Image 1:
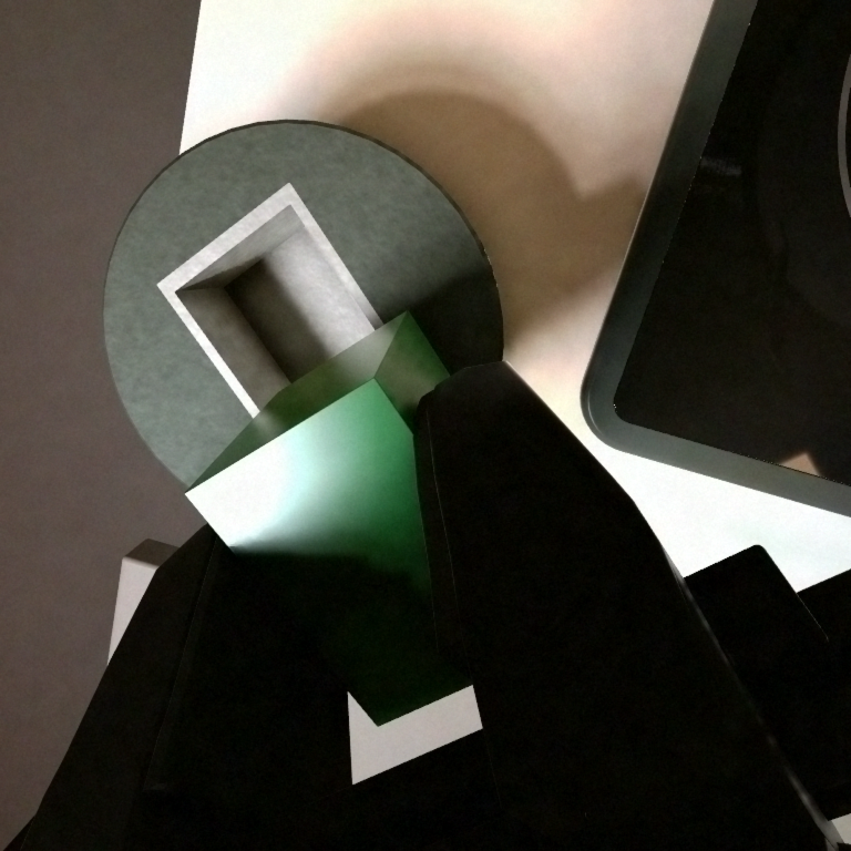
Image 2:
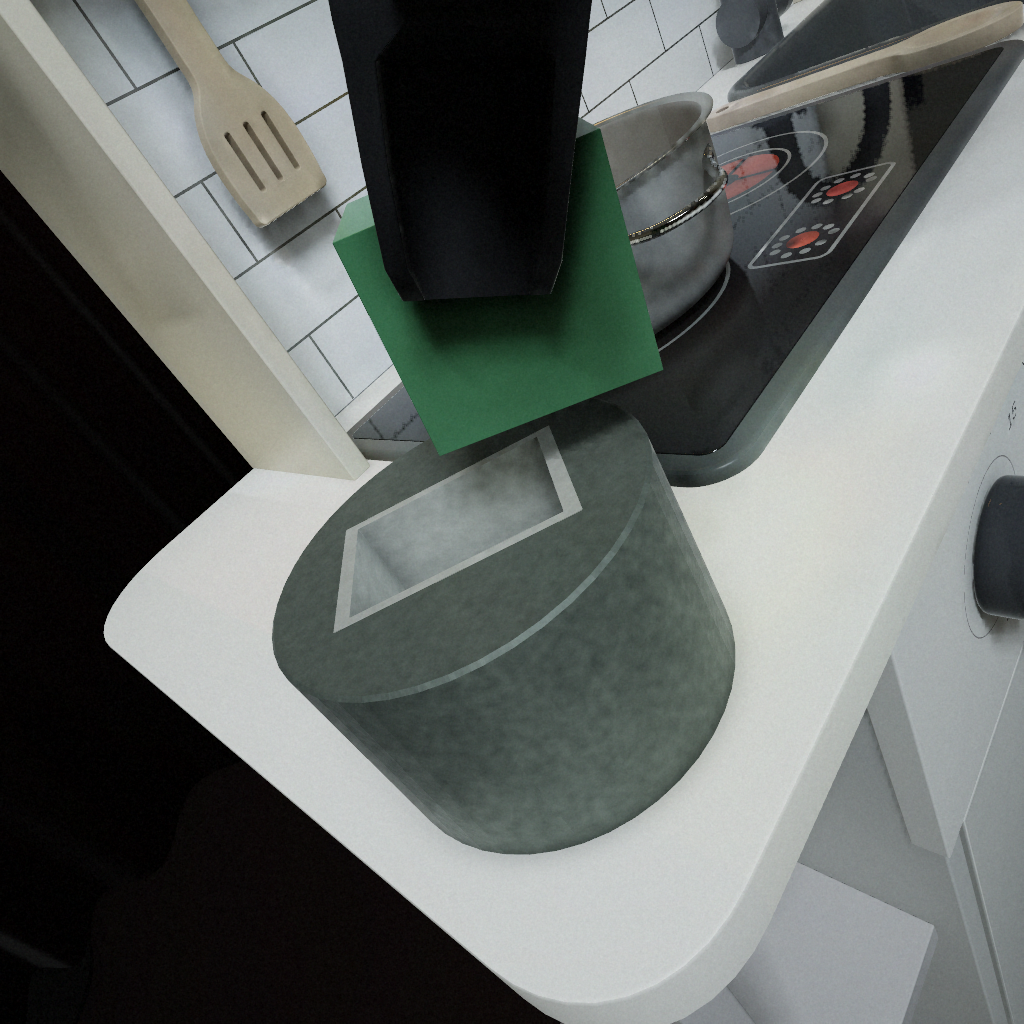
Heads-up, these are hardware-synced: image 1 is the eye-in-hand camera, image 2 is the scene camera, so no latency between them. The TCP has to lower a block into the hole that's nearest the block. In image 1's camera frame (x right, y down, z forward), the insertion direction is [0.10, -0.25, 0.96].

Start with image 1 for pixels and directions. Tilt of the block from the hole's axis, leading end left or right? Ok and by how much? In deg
Left, 2°
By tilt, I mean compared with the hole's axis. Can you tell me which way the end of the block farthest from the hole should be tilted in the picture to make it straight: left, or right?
Left
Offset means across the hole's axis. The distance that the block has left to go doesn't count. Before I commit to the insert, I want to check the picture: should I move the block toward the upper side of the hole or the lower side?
Move it toward the upper side in the picture.
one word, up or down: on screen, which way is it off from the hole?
down
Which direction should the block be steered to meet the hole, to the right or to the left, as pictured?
It should be steered to the left.
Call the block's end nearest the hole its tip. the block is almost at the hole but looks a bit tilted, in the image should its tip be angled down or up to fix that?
its tip should be angled down.
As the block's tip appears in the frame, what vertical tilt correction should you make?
Tip tilted down
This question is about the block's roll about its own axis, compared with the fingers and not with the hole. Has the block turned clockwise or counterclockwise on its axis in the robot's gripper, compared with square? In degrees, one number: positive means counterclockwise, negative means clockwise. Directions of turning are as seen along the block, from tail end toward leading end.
-1
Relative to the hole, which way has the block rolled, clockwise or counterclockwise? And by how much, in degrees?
Clockwise, 2°
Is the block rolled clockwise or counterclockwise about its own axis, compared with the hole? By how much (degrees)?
Clockwise, 2°
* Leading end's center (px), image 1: (406, 447)
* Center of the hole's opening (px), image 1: (296, 343)
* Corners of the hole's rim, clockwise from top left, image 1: (174, 291), (290, 203), (418, 394), (301, 468)
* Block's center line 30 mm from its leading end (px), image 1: (383, 542)
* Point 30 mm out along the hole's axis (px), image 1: (230, 371)
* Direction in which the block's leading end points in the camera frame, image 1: [0.07, -0.36, 0.93]
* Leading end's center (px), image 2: (538, 381)
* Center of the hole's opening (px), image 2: (449, 521)
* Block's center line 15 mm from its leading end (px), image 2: (508, 303)
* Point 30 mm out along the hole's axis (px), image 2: (354, 383)
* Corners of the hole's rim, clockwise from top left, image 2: (357, 529), (536, 436), (563, 511), (349, 618)
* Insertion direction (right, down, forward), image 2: [0.45, 0.73, 0.52]
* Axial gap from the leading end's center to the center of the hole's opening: 12 mm
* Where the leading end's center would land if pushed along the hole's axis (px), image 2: (565, 433)
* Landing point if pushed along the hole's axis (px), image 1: (414, 429)
